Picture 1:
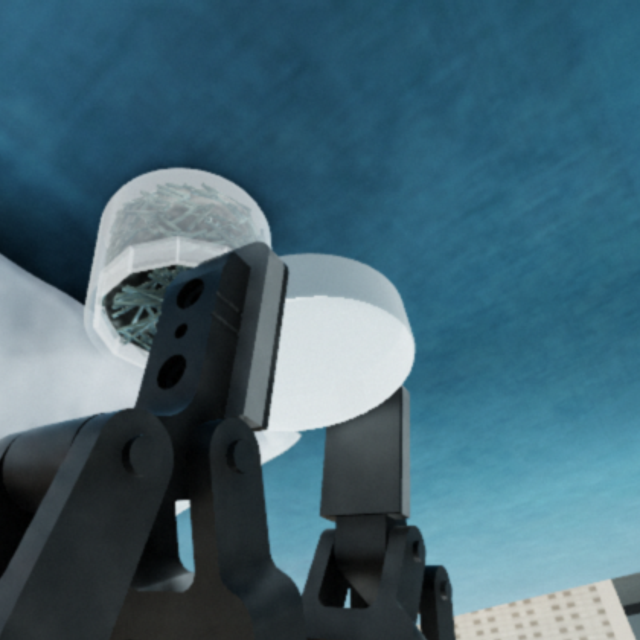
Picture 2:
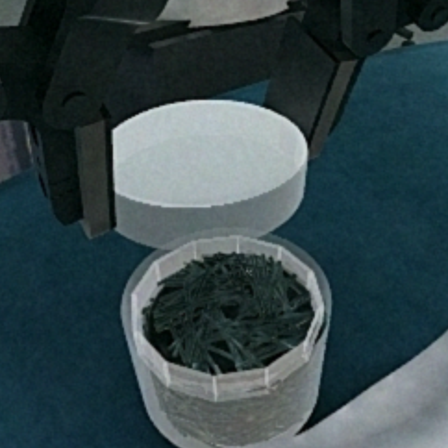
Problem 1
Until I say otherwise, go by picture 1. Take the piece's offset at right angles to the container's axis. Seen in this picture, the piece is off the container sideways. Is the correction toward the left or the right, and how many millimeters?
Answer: Toward the left, 29 mm
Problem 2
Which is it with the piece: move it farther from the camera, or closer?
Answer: Move it farther from the camera, 10 mm.
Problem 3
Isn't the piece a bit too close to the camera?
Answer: Yes
